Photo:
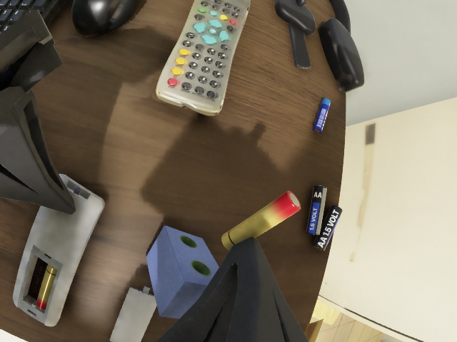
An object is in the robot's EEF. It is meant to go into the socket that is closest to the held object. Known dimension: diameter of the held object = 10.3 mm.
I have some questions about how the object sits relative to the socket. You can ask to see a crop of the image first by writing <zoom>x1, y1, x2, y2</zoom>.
<zoom>140, 160, 290, 310</zoom>
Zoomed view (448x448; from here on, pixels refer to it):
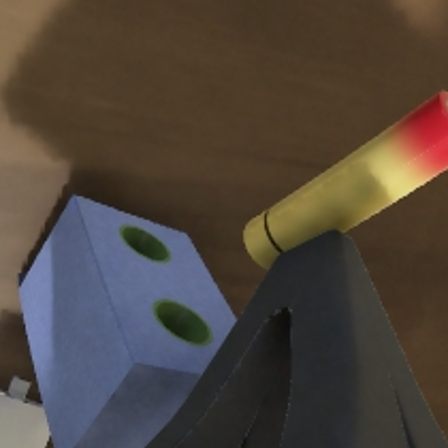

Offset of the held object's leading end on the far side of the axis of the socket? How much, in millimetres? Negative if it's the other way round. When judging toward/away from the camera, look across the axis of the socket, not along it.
-0.5

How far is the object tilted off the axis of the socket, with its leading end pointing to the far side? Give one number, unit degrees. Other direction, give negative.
21

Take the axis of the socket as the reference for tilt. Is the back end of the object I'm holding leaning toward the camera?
Yes.

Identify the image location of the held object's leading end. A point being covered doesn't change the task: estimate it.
[260, 247]

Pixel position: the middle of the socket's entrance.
[182, 322]

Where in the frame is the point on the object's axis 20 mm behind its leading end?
[343, 196]

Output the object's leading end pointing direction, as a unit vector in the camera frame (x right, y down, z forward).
[-0.68, 0.59, 0.45]

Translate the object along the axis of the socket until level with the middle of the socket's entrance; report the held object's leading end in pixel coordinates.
[198, 334]
